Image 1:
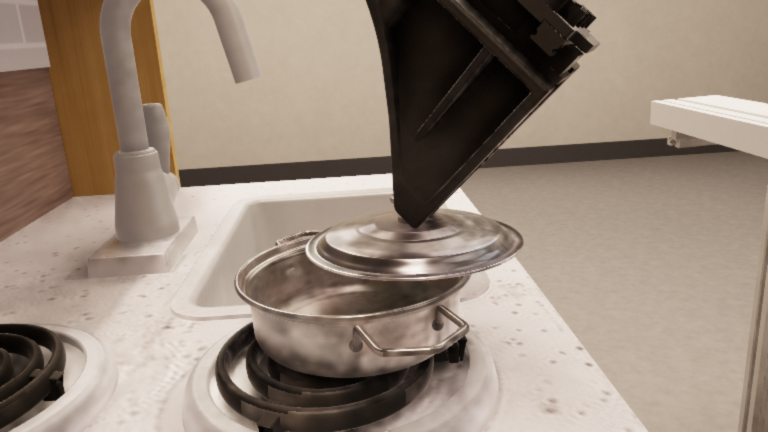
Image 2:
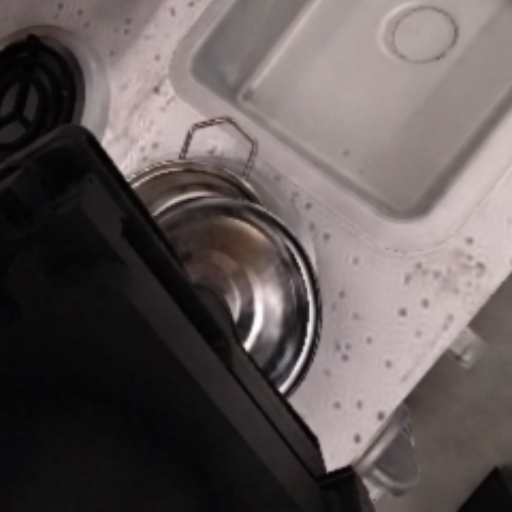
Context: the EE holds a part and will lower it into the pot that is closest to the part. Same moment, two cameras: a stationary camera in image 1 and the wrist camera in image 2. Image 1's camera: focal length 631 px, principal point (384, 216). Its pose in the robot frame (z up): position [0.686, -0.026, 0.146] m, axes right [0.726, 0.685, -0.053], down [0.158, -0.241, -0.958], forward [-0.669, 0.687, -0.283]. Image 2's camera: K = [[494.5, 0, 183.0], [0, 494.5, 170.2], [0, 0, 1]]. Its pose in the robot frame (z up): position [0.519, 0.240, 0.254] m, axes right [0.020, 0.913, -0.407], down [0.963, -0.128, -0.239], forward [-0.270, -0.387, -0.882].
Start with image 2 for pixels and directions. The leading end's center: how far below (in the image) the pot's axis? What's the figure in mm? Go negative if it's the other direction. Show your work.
Leading end at (207, 304), pot at (172, 265)
Gap along the axis ≈ 8.4 mm
Pushed straight in, it lands at (214, 304)
Its miss has a component of 35.1 px down in the image
Scale that way ≈ 2.35 px/mm
Offset = 35.1 / 2.35 = 14.9 mm
So: 14.9
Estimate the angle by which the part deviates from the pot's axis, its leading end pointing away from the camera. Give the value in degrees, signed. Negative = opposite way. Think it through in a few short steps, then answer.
Leading end at (207, 304)
10 mm back along its center line: (198, 304)
If it were straight, that would be at (198, 305)
The difference has a component of 0.3 px toward the camera
At about 2.37 px/mm, that's 0.3 / 2.37 = 0.1 mm
Its back end leans asin(0.1 / 10) = 1° that way, so its leading end points away from the camera
So: 1
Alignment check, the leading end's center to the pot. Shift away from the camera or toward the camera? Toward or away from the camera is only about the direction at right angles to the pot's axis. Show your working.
Image 2: leading end at (207, 304), pot at (172, 265)
Image 1: leading end at (413, 242), pot at (353, 265)
Let g be the gap along the axis, d the offset away from image 2's camera, and s the offset downward in image 2
s ≈ 14.9 mm
In image 2 it looks -16.4 mm out along the axis: 0.43 g + 0.9 d - 0.07 s = -16.4
In image 1 it looks 8.0 mm out along the axis: 0.93 g - 0.21 d - 0.29 s = 8.0
Solving: g = 8.5 mm, d = -21.1 mm
So: away
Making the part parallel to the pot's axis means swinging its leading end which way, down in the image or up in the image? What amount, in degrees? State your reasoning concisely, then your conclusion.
Leading end at (207, 304)
10 mm back along its center line: (198, 304)
If it were straight, that would be at (198, 305)
The difference has a component of 0.4 px up in the image
At about 2.65 px/mm, that's 0.4 / 2.65 = 0.2 mm
Its back end leans asin(0.2 / 10) = 1° that way, so its leading end points down in the image
So: up, 1°
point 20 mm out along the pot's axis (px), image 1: (350, 220)
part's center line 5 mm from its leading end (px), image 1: (413, 231)
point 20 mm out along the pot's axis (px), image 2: (152, 262)
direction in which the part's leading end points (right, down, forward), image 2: [0.39, 0.25, 0.88]
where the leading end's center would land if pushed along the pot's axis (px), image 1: (414, 261)
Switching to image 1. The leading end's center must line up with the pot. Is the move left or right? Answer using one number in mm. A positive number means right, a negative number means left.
-25.8
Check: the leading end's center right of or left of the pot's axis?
right
